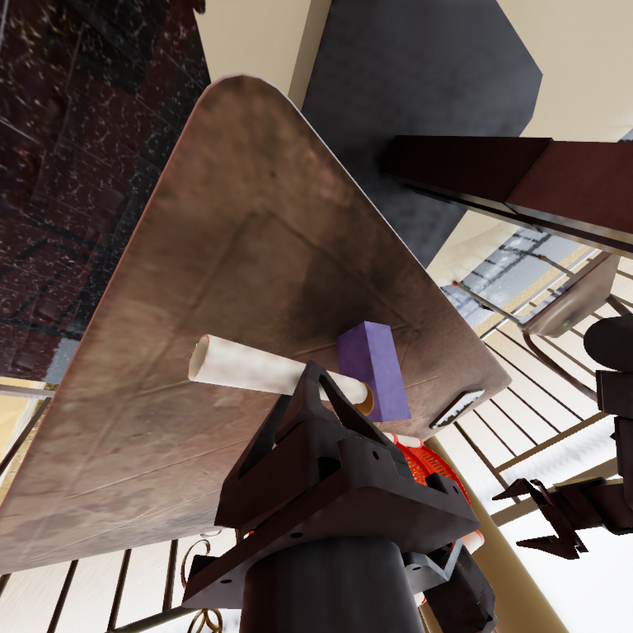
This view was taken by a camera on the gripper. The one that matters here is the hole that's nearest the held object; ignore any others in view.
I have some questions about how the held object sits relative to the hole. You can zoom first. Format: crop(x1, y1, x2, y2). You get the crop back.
crop(260, 330, 390, 460)
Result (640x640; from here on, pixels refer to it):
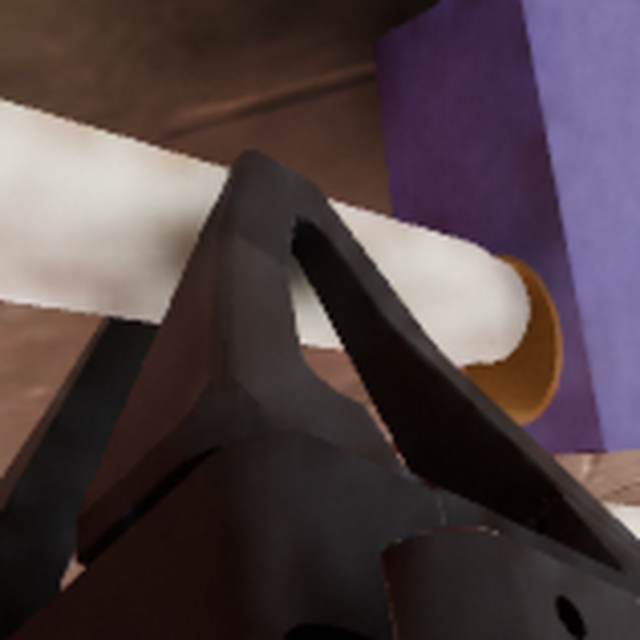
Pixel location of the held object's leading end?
x=488, y=309
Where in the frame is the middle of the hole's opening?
x=504, y=337
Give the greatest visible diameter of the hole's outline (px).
157 px
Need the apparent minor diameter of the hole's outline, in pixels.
98 px
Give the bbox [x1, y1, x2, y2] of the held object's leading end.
[447, 258, 531, 362]
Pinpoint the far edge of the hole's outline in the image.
x=457, y=338
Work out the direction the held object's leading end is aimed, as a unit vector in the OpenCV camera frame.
[0.69, 0.35, 0.64]
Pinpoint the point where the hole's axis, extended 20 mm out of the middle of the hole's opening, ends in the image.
x=420, y=340
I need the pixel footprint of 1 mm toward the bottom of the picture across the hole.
5.6
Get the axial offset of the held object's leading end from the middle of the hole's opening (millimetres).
4.3 mm
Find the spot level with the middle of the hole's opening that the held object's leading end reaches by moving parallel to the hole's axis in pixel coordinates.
x=505, y=309
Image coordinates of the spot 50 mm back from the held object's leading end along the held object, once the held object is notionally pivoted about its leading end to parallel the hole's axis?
x=259, y=312
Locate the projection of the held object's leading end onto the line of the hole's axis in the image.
x=487, y=338
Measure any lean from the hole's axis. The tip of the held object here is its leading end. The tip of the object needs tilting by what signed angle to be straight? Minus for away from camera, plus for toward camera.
+16.2°
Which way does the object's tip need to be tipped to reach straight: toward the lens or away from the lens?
Toward the lens, by 16.2°.
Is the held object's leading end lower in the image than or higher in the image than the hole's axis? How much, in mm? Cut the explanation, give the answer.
higher, 5.1 mm
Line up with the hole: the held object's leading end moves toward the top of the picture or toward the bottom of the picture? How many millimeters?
down, 5.1 mm
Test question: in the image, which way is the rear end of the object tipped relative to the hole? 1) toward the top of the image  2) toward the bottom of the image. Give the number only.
1
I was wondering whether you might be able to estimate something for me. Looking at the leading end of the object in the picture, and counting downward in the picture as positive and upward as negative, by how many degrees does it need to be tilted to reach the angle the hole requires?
-7.1°
